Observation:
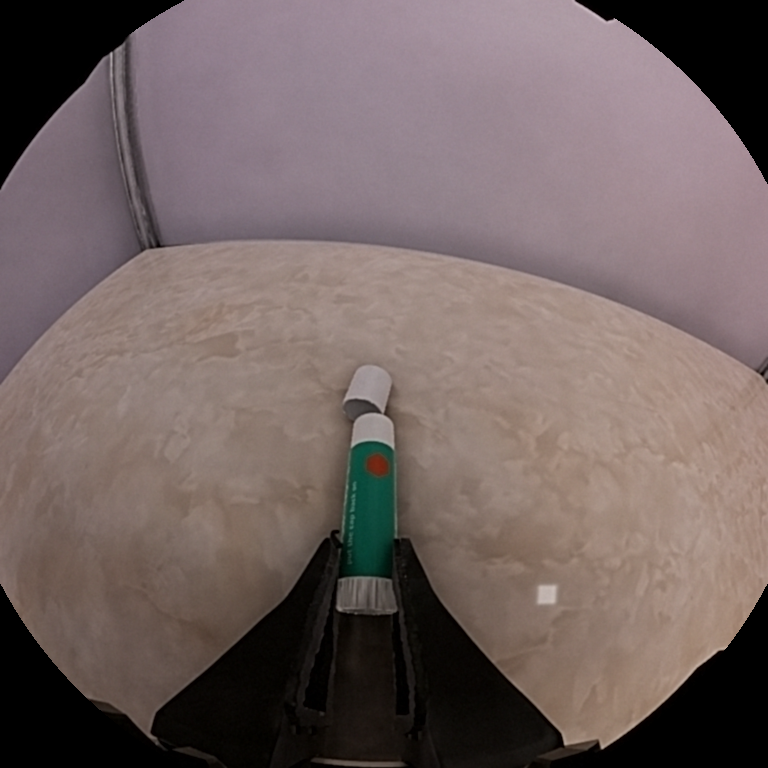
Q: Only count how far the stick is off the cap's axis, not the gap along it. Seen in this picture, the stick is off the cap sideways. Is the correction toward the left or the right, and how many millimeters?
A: Toward the left, 7.1 mm
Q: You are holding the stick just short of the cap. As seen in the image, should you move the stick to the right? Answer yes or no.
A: No
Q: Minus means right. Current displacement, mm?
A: -7.1 mm
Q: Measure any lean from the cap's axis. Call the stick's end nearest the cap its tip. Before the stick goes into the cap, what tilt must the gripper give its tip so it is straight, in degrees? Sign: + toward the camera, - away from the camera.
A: +9°
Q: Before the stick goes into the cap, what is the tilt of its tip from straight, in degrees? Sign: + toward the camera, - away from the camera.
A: -9°
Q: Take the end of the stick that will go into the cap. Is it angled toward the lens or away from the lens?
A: Away from the lens
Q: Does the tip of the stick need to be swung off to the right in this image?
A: Yes.
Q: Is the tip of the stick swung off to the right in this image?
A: No.
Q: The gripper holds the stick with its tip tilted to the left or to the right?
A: The tip is tilted to the left.
